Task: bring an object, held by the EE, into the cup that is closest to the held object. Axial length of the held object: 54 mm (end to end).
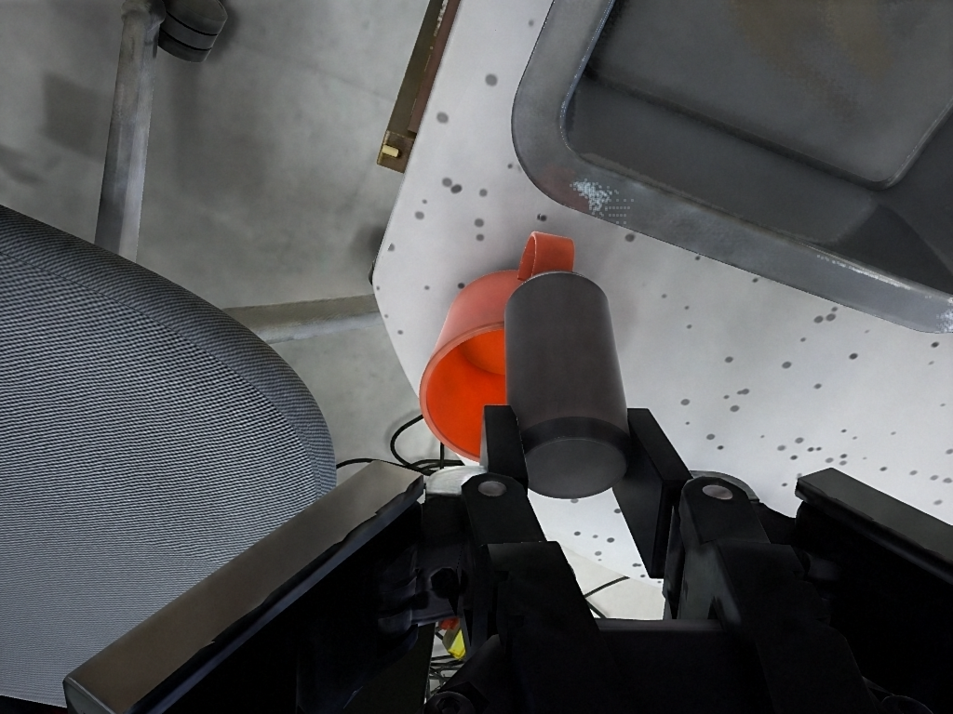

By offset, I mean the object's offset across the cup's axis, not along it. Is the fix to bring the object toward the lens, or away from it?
Away from the lens, 36.1 mm.

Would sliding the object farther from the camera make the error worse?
No

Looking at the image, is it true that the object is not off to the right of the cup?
No

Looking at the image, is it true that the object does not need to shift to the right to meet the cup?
Yes

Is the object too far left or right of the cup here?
right

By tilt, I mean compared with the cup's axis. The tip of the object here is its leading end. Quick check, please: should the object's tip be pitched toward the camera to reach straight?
No

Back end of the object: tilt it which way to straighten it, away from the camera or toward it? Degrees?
Toward the camera, 9°
